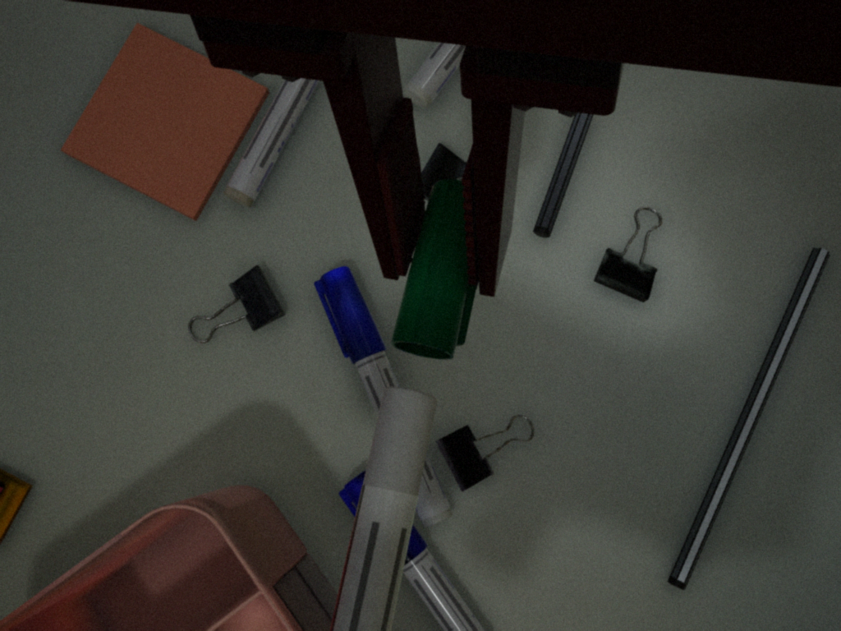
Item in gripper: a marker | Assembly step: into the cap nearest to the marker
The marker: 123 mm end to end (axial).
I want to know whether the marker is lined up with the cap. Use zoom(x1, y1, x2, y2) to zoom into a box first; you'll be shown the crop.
zoom(250, 270, 610, 630)
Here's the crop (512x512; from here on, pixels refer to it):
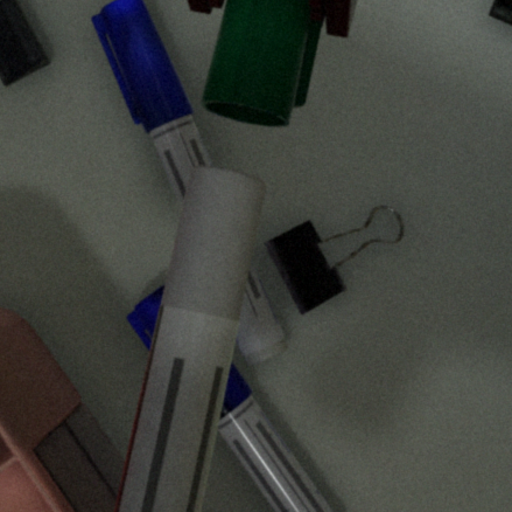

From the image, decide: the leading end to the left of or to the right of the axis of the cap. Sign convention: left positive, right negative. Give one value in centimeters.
0.0

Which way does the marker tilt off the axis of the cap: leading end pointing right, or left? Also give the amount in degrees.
Left, 1°

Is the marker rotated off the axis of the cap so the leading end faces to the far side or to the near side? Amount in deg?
0°

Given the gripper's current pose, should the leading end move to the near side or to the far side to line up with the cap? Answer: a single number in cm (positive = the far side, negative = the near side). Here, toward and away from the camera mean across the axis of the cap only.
+0.2

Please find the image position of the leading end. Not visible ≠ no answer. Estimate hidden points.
(229, 173)

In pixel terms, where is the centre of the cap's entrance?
(245, 114)

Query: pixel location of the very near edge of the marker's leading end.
(230, 168)

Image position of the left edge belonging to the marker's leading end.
(191, 165)

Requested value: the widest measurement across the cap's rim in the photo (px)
81 px

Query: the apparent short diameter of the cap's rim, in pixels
16 px

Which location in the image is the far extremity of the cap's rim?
(243, 121)

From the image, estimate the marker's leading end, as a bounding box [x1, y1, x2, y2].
[191, 163, 267, 183]

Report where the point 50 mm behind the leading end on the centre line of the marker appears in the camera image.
(165, 474)

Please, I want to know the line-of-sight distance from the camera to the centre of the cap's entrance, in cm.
20.8 cm

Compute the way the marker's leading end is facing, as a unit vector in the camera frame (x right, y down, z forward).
[0.21, -0.95, 0.24]

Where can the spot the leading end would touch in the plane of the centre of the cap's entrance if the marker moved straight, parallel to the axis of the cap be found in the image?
(243, 111)

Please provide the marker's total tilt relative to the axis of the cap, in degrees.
1°
